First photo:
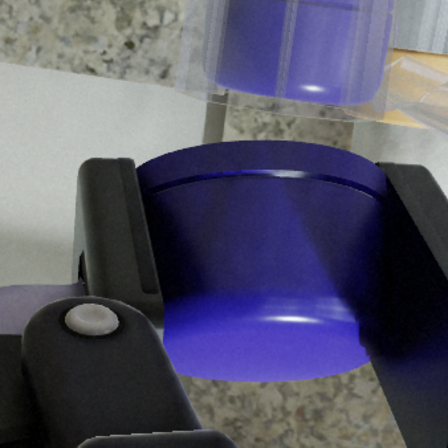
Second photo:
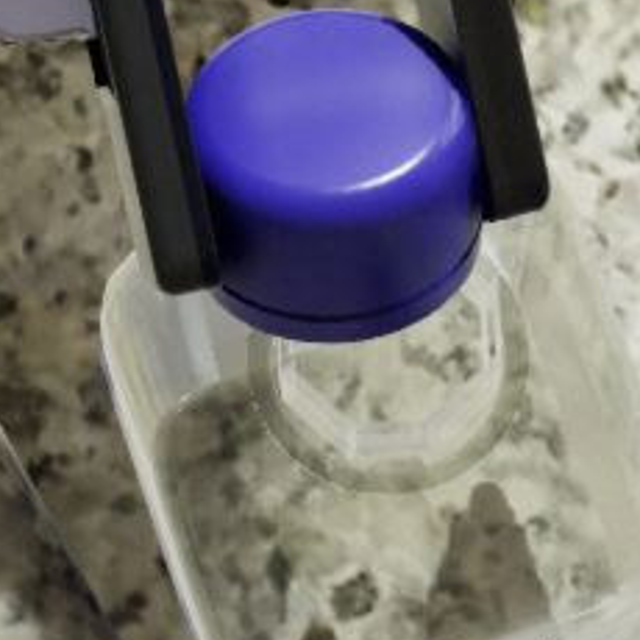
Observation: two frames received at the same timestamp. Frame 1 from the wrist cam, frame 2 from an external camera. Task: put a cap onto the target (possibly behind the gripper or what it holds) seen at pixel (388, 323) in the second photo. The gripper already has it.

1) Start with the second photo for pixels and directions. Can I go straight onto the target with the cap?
No. Tilt the cap's back end 3° right and 29° down in the image, pivoting on its leading end. Move the cap 5.4 mm right and 7.7 mm down in the image. Then guide it straight on.
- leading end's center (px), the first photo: (253, 188)
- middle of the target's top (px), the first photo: (277, 105)
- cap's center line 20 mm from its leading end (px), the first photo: (260, 358)
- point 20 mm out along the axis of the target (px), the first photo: (255, 264)
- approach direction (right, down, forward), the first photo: [0.13, -0.99, -0.04]
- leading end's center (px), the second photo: (336, 232)
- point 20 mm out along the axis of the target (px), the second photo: (388, 284)
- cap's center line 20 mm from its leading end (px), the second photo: (324, 98)
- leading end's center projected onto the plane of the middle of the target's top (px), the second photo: (337, 252)
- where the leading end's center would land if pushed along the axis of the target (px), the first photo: (264, 109)
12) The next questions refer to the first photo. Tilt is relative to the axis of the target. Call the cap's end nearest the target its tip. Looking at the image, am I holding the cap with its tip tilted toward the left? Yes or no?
Yes
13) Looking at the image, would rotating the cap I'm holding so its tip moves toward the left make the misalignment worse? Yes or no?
Yes
